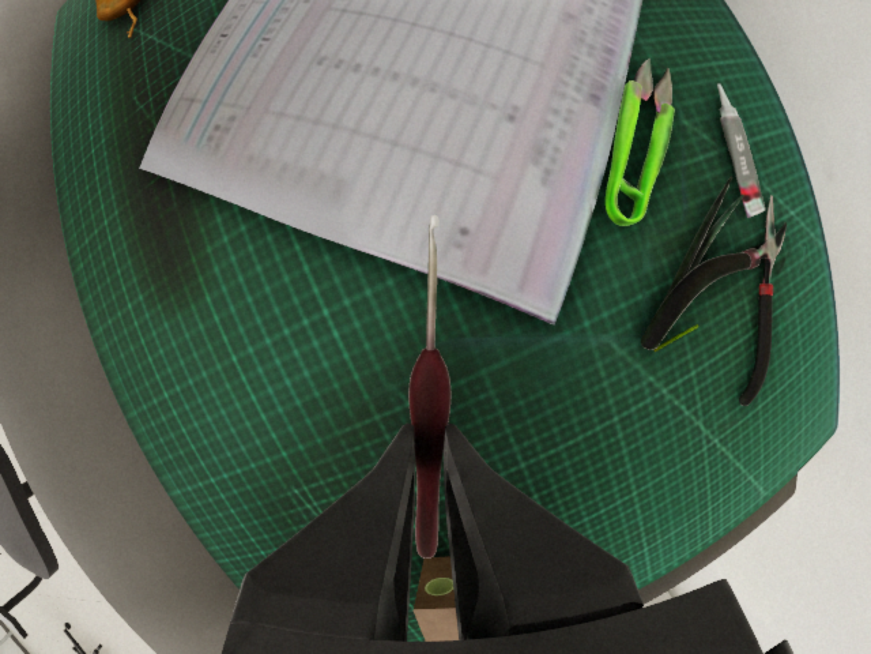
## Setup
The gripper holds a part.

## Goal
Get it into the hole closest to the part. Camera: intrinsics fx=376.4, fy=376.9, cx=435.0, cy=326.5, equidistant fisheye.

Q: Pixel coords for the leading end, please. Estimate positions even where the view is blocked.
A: x=426, y=554
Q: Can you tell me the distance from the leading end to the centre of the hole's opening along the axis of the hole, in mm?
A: 26
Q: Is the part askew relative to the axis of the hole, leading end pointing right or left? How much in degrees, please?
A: 9 degrees left
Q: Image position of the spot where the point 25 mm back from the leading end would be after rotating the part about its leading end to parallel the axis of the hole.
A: x=414, y=510
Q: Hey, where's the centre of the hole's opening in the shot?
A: x=439, y=586
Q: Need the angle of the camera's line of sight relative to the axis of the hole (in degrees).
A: 43
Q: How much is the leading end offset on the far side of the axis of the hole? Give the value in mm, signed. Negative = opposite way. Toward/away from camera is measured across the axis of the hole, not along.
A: -4
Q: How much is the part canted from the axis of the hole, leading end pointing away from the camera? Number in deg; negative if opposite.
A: 18
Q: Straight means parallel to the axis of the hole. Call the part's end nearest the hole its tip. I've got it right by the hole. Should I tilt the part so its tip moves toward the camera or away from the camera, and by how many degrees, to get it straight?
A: Tip toward the camera, 18°
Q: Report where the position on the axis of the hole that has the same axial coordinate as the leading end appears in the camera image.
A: x=428, y=548
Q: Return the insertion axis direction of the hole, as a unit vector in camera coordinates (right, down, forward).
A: [0.19, 0.97, 0.14]
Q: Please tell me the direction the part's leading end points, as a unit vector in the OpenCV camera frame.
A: [-0.03, 0.91, 0.41]
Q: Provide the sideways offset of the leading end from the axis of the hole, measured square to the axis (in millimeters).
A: 4
